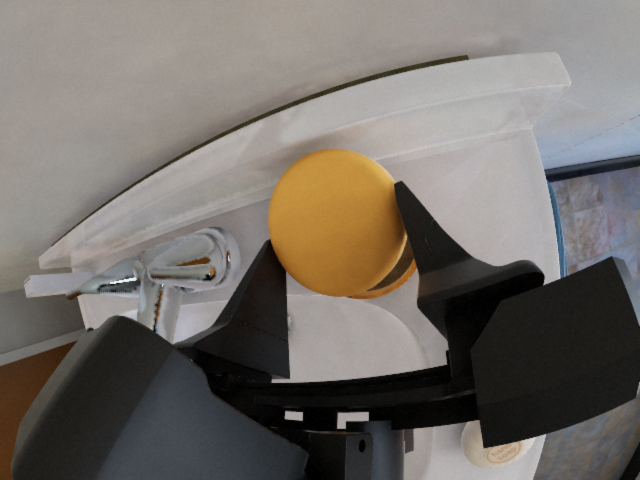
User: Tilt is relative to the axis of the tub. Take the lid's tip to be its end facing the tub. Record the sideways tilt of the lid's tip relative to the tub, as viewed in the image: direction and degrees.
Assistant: Right, 9°

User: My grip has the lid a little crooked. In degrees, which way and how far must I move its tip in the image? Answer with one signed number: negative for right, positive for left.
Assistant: 9°

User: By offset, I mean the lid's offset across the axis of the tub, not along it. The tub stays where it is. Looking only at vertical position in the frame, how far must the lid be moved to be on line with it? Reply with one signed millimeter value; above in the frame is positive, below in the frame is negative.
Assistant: -7.9 mm

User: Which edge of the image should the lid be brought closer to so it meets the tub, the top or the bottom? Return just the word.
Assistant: bottom

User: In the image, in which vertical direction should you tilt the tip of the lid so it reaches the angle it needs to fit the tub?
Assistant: Down

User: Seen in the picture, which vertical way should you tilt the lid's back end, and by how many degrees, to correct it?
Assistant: Up, 4°

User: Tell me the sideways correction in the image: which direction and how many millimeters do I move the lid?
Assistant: Right, 10.0 mm
